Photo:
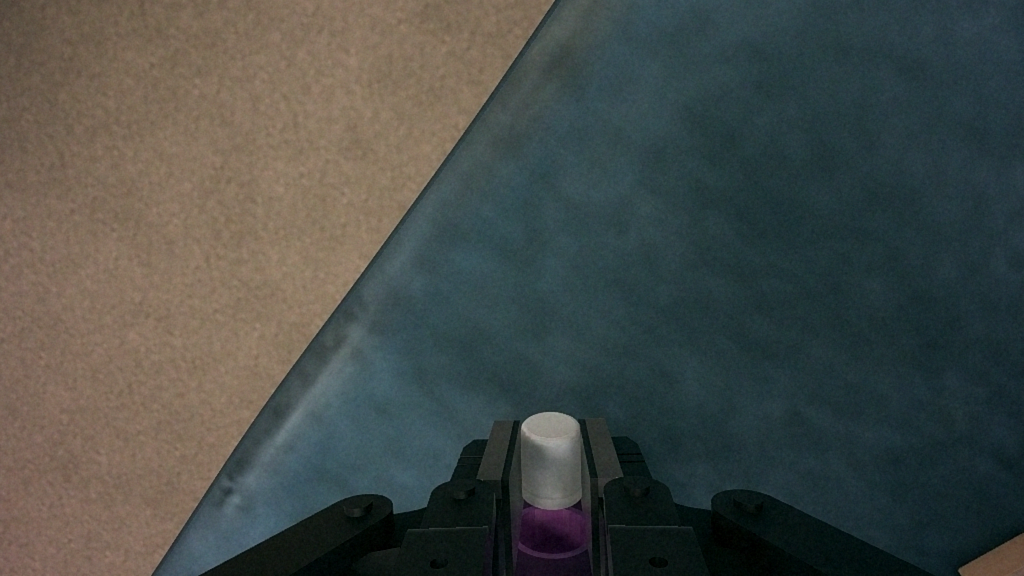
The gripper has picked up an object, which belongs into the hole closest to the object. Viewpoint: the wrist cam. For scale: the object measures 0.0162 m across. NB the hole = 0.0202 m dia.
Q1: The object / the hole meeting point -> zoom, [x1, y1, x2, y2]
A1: [440, 346, 670, 576]
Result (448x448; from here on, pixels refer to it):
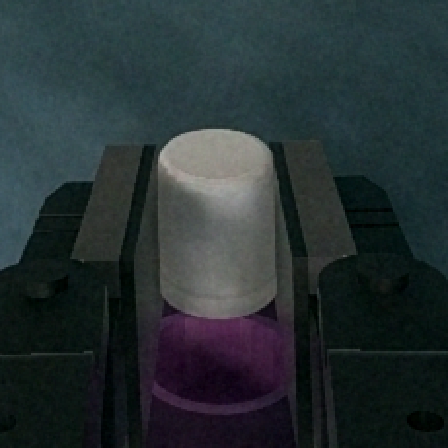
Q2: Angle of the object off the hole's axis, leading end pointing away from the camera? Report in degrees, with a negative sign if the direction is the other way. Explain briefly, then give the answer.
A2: Leading end at (217, 279)
10 mm back along its center line: (216, 213)
If it were straight, that would be at (217, 209)
The difference has a component of 3.6 px toward the camera
At about 3.77 px/mm, that's 3.6 / 3.77 = 1.0 mm
Its rear end leans asin(1.0 / 10) = 6° that way, so its leading end points away from the camera
Answer: +6
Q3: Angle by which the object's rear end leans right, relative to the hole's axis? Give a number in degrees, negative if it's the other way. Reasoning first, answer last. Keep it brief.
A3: Leading end at (217, 279)
10 mm back along its center line: (216, 213)
If it were straight, that would be at (217, 209)
The difference has a component of 0.6 px left
At about 7.74 px/mm, that's 0.6 / 7.74 = 0.1 mm
Its rear end leans asin(0.1 / 10) = 1° that way, so its leading end points right
Answer: -1
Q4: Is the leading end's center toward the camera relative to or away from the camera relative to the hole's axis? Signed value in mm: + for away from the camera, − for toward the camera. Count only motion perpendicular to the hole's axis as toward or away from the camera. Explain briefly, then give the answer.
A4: Leading end at (217, 279), hole at (217, 356)
Gap along the axis ≈ 13.9 mm
Pushed straight in, it lands at (218, 373)
Its miss has a component of 16.1 px toward the camera
Scale that way ≈ 4.56 px/mm
Offset = 16.1 / 4.56 = 3.5 mm
Answer: -3.5
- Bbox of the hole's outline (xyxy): [144, 314, 291, 404]
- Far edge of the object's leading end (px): (217, 242)
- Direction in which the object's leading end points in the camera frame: [0.03, 0.95, 0.30]
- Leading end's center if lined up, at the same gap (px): (217, 265)
